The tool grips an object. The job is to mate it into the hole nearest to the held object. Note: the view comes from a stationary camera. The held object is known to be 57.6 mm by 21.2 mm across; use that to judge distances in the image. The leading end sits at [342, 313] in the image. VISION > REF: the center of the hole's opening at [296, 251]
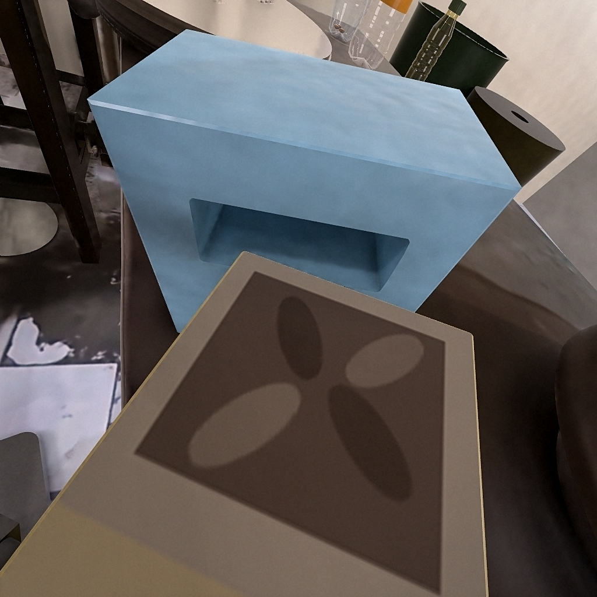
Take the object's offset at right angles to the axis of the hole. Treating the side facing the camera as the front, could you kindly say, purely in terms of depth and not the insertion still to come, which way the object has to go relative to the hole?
Toward the front
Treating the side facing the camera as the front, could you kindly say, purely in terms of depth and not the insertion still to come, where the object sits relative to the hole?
Behind it
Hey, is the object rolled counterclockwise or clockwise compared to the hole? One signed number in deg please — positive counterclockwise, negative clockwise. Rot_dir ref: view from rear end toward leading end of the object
1
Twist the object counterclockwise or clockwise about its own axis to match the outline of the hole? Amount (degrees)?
1° clockwise
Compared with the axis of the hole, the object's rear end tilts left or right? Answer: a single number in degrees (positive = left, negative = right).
14
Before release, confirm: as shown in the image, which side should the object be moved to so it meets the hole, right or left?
Left
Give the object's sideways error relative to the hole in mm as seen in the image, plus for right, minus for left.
+14.1 mm
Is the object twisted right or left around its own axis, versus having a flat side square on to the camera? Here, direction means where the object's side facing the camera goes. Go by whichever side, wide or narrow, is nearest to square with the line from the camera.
Right
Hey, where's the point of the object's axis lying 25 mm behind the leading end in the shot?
[313, 402]
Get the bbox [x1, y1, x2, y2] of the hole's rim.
[188, 197, 412, 292]
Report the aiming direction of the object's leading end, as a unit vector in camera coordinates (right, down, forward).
[0.33, -0.70, 0.63]
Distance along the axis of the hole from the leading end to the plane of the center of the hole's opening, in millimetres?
18.9 mm
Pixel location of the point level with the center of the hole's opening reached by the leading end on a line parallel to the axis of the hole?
[343, 262]
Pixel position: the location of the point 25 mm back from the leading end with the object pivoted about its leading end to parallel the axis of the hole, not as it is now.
[340, 411]
